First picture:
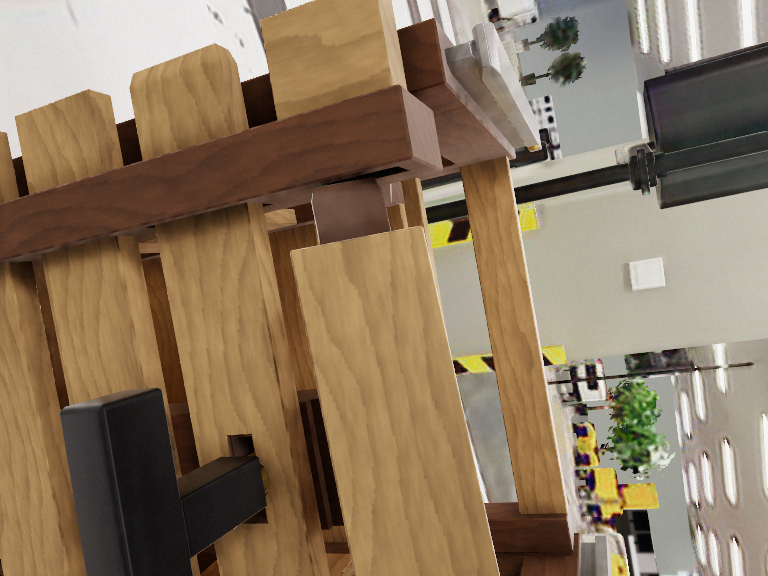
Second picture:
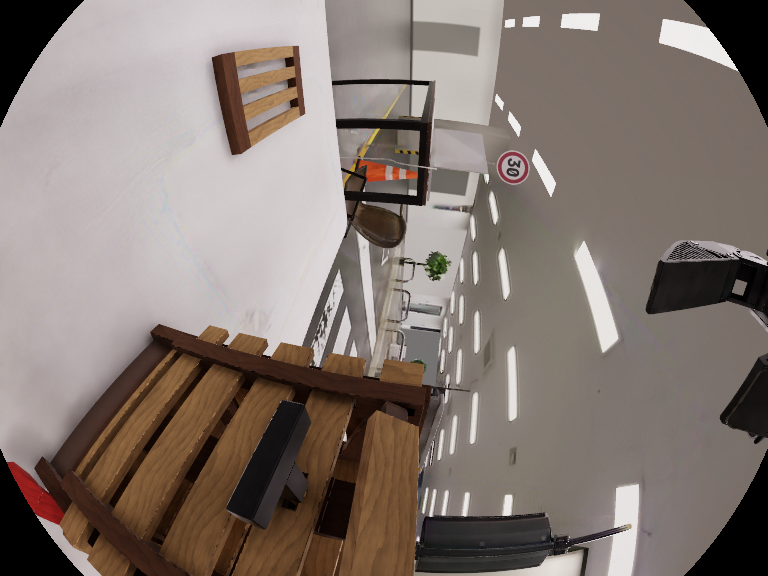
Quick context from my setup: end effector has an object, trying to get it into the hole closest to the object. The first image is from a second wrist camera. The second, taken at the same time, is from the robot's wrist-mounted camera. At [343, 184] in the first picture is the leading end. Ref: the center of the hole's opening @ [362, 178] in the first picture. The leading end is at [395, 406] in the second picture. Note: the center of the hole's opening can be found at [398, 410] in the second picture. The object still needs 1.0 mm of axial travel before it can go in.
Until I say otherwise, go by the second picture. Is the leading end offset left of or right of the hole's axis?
left
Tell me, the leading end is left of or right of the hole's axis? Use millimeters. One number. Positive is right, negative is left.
-2.0
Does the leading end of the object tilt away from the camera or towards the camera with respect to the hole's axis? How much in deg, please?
away, 5.4°
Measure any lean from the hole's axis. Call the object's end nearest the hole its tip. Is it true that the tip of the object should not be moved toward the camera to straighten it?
No
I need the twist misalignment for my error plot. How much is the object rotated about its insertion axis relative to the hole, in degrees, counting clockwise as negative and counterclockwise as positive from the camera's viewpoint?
-26.2°
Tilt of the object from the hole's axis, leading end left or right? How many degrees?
left, 4.0°
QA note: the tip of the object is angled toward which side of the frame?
Left
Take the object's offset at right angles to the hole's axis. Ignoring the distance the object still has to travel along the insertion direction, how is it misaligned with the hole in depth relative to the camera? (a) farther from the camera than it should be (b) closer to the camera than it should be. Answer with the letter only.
b
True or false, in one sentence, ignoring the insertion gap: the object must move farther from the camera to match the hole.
True, it must move farther from the camera.
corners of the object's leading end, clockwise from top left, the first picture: [310, 187], [377, 174], [375, 182], [311, 194]
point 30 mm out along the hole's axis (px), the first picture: [391, 345]
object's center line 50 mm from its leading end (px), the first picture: [405, 478]
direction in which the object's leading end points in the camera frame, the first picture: [-0.21, -0.97, 0.09]
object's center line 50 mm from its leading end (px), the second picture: [385, 503]
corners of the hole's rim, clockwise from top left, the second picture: [384, 405], [414, 409], [412, 416], [383, 411]
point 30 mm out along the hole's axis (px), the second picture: [388, 465]
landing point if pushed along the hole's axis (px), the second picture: [395, 405]
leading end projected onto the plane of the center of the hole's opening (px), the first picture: [342, 178]
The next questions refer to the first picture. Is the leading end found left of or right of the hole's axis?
left
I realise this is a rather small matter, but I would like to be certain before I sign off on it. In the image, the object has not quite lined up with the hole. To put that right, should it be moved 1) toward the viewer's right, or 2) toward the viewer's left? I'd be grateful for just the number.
1
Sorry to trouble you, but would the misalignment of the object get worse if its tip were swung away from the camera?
Yes
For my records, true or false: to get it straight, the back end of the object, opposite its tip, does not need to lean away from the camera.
False
